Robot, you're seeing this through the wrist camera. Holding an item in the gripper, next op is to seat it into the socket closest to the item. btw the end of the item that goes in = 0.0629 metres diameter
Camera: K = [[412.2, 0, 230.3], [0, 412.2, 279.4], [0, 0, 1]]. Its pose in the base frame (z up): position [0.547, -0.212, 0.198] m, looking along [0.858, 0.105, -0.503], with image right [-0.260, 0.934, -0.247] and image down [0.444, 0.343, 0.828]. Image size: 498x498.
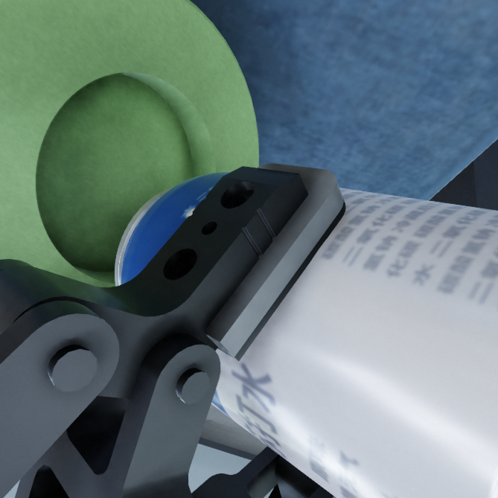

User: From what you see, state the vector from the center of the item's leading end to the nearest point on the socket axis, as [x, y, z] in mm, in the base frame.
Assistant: [-20.4, -12.0, -9.0]

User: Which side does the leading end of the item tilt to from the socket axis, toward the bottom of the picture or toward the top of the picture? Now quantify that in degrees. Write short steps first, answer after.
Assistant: Leading end at [184, 262]
50 mm back along its center line: [297, 309]
If it were straight, that would be at [301, 315]
The difference has a component of 4.9 px toward the top of the picture
At about 3.73 px/mm, that's 4.9 / 3.73 = 1.3 mm
Its back end leans asin(1.3 / 50) = 1° that way, so its leading end points toward the bottom of the picture
Answer: down, 1°

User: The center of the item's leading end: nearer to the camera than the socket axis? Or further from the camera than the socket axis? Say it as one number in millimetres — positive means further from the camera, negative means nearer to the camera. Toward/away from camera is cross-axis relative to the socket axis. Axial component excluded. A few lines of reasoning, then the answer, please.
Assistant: Leading end at [184, 262], socket at [141, 186]
Gap along the axis ≈ 14.7 mm
Pushed straight in, it lands at [159, 251]
Its miss has a component of 39.1 px further from the camera
Scale that way ≈ 2.31 px/mm
Offset = 39.1 / 2.31 = 16.9 mm
Answer: 16.9

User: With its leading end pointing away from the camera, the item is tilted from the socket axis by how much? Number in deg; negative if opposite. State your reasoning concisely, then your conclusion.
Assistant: If it were straight, the item would be seen about 44° from end-on
It's seen about 40° from end-on
Its back end leans 44 - 40 = 4° nearer to the camera, so its leading end points further from the camera
Answer: 4

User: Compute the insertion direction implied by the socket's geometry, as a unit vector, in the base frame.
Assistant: [0.59, -0.70, -0.40]

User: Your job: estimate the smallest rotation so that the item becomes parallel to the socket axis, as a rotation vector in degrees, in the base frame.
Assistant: [-1, 1, -4]
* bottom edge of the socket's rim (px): [106, 282]
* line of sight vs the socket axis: 35°
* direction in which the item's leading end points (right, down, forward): [-0.67, -0.28, 0.68]
